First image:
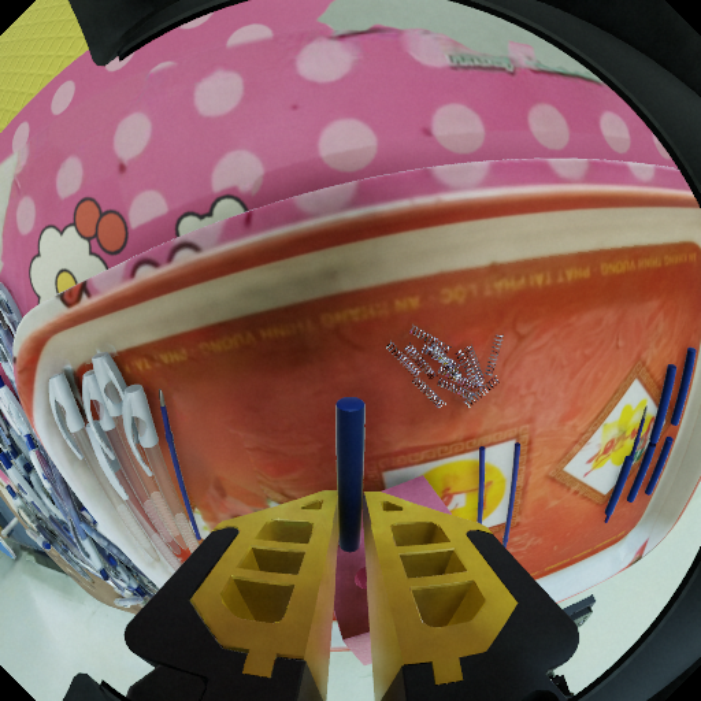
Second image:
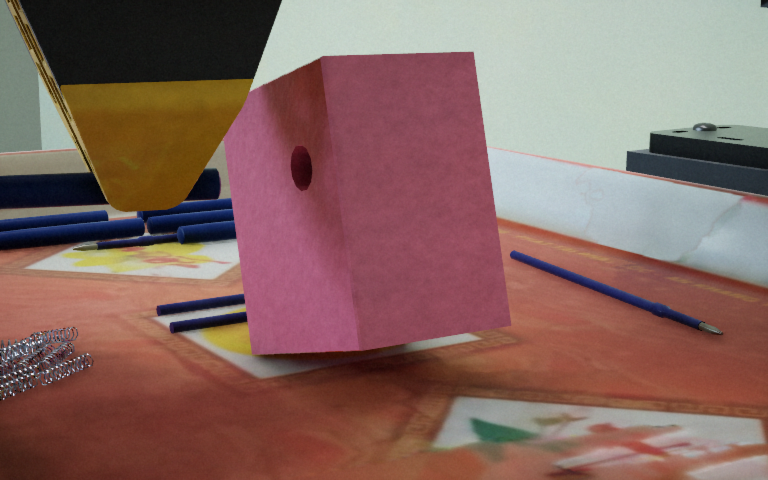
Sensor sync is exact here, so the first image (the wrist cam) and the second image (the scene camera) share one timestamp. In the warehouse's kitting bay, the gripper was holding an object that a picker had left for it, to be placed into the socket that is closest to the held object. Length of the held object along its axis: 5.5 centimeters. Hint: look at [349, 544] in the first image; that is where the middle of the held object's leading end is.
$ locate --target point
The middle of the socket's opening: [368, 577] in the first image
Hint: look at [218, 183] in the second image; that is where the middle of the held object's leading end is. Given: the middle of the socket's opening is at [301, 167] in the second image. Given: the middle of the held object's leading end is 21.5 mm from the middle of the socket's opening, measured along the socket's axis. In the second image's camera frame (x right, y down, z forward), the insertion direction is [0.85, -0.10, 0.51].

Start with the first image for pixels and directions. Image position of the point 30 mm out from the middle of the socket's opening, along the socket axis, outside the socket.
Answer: [352, 532]
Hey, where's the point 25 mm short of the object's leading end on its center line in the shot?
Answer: [350, 494]
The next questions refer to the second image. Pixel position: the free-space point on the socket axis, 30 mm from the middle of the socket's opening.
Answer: [176, 177]
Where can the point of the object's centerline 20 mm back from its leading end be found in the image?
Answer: [124, 187]
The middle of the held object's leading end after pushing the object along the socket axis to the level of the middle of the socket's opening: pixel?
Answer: [306, 176]
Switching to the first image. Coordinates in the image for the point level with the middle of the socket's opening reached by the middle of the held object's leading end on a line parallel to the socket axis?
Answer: [361, 574]
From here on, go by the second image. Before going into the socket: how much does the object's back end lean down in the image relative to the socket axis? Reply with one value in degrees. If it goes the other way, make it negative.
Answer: -2
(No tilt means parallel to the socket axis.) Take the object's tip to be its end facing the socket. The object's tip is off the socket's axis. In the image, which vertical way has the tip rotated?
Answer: Down
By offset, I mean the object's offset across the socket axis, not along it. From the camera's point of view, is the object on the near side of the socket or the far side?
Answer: The near side.
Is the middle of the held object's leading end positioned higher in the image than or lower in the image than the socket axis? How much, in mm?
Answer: 1.9 mm lower
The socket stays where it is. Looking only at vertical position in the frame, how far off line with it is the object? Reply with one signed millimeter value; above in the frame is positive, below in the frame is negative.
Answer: -1.9 mm
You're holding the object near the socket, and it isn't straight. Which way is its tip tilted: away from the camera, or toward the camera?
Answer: toward
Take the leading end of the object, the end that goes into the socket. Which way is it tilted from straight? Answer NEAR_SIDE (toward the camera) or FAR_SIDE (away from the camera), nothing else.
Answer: NEAR_SIDE
